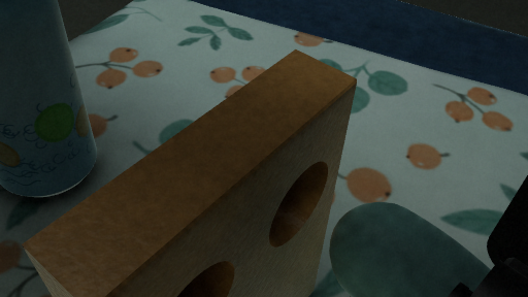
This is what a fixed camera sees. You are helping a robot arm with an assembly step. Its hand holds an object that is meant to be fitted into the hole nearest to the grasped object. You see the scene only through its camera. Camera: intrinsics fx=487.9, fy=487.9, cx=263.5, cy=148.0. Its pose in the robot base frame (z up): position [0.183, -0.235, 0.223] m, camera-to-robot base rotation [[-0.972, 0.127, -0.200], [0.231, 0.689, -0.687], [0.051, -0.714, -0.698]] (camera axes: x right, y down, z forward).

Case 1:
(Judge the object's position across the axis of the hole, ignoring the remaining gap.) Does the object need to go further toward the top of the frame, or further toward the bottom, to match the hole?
Further toward the bottom
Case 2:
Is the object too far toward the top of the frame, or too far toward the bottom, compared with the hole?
Too far toward the top
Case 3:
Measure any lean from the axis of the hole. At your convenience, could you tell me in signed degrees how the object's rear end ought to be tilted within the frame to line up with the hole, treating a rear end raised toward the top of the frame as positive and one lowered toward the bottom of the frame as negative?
+3°
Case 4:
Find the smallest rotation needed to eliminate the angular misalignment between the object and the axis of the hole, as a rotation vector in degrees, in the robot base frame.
[-3, -2, 6]
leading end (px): [339, 223]
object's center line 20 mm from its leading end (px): [392, 262]
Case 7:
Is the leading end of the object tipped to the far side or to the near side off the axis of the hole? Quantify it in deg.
far side, 6°
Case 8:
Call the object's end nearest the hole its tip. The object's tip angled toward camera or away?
away
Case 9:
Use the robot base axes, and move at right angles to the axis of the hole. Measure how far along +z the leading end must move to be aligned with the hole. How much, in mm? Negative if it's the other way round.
-1.9
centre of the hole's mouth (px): [299, 205]
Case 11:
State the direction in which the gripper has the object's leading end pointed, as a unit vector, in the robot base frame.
[0.51, -0.86, -0.06]
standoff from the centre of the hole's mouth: 14.8 mm
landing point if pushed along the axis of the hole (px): [302, 199]
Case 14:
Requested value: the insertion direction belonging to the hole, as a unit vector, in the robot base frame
[0.60, -0.80, 0.00]
